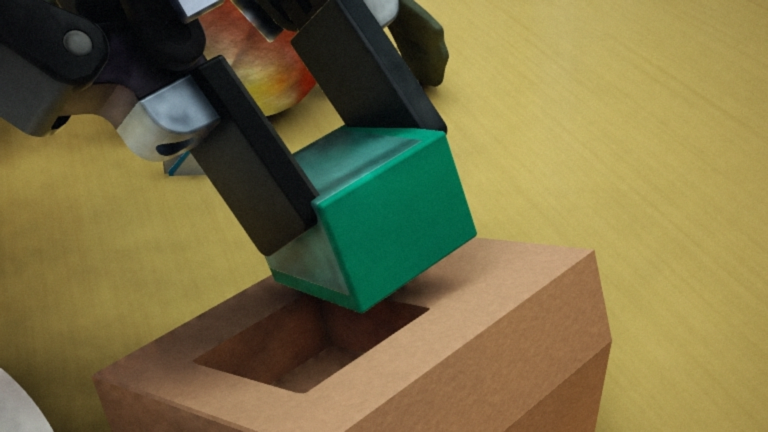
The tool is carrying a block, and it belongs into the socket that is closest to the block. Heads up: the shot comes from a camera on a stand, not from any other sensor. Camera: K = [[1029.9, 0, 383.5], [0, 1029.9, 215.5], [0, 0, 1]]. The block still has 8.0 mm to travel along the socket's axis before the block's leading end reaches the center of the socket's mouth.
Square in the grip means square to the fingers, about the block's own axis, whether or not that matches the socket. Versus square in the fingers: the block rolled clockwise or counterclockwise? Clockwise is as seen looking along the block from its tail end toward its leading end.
Clockwise
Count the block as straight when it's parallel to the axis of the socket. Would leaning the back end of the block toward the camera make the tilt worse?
Yes
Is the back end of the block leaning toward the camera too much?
Yes
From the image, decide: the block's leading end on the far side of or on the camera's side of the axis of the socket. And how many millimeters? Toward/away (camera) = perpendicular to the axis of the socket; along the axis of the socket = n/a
Far side, 11.8 mm
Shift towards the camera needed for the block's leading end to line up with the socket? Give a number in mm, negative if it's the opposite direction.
11.8
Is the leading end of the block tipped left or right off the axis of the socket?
Right
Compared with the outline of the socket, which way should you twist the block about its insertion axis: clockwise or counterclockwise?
Twist it counterclockwise.
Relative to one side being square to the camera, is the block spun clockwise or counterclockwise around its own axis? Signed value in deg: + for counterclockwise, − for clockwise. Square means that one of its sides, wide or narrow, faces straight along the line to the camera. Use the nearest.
29
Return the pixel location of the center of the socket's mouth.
(309, 335)
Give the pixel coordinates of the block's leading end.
(374, 259)
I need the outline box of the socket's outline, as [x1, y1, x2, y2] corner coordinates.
[189, 287, 432, 395]
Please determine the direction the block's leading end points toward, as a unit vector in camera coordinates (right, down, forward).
[0.31, 0.87, 0.38]
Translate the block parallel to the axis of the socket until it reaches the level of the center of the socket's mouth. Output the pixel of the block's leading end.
(382, 292)
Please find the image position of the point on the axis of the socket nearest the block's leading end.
(299, 301)
